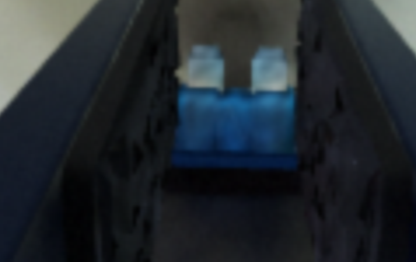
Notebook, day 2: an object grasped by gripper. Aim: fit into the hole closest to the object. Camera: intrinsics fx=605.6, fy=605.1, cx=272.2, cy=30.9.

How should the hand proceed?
Tilt the object's back end 14° toward the camera, pivoting on its leading end. Then slide it straight in.

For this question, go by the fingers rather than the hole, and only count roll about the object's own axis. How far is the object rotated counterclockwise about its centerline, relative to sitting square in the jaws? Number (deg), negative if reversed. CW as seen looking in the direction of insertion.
-1

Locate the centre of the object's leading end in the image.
[235, 158]

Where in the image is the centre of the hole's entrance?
[236, 165]

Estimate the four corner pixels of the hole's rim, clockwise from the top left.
[160, 139], [311, 140], [318, 194], [152, 194]

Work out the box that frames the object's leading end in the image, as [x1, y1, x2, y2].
[171, 147, 297, 170]

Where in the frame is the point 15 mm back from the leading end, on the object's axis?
[237, 70]

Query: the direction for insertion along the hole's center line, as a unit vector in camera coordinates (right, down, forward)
[-0.06, 0.81, 0.58]

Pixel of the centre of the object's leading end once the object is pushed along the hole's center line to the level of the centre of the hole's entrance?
[235, 166]

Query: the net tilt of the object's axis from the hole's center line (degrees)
14°
